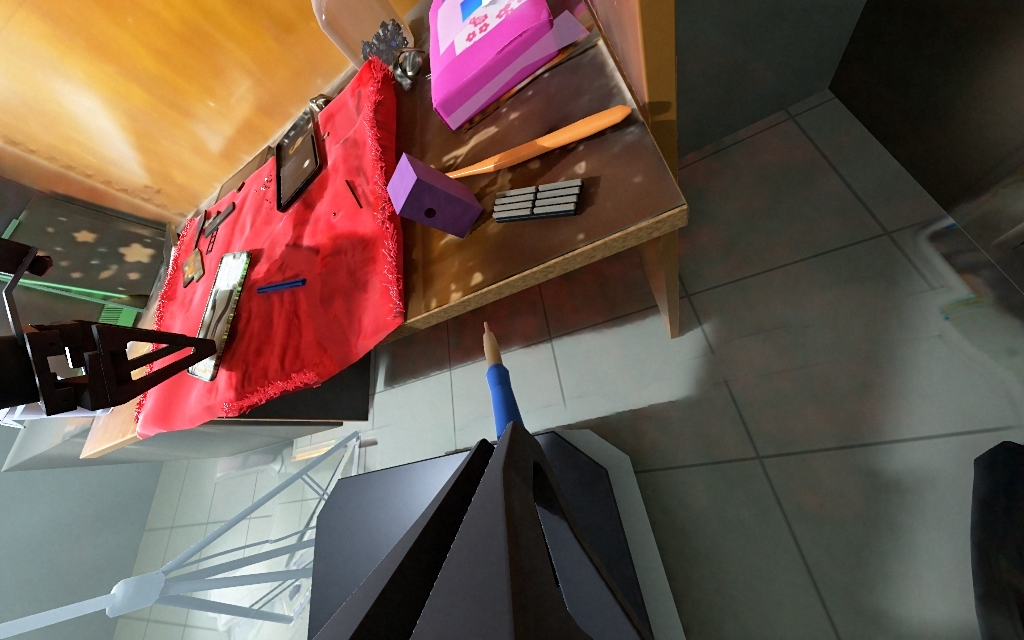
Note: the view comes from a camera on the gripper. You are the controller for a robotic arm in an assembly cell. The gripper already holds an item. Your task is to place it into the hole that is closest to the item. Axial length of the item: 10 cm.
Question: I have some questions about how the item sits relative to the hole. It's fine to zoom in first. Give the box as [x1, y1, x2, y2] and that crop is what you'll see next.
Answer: [370, 150, 610, 390]
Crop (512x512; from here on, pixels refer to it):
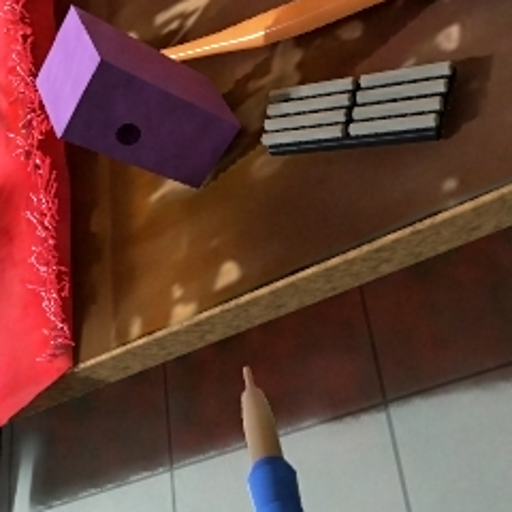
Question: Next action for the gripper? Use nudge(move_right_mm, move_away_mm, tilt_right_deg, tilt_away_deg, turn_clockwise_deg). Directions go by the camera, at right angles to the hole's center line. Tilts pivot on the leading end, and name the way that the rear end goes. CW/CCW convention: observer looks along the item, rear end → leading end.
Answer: nudge(0.2, 0.5, 10, 11, 0)
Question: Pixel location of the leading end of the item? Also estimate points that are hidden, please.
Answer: (246, 368)
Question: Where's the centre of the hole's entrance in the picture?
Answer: (128, 134)
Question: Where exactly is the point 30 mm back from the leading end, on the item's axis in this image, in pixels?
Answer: (272, 477)
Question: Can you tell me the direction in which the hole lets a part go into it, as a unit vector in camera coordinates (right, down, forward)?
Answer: [-0.43, -0.75, 0.50]
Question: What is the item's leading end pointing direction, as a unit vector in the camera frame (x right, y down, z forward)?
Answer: [-0.23, -0.71, 0.67]
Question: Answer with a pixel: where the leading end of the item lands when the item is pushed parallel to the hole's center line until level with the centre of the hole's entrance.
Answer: (127, 133)
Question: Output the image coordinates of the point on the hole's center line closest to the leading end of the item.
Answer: (247, 369)
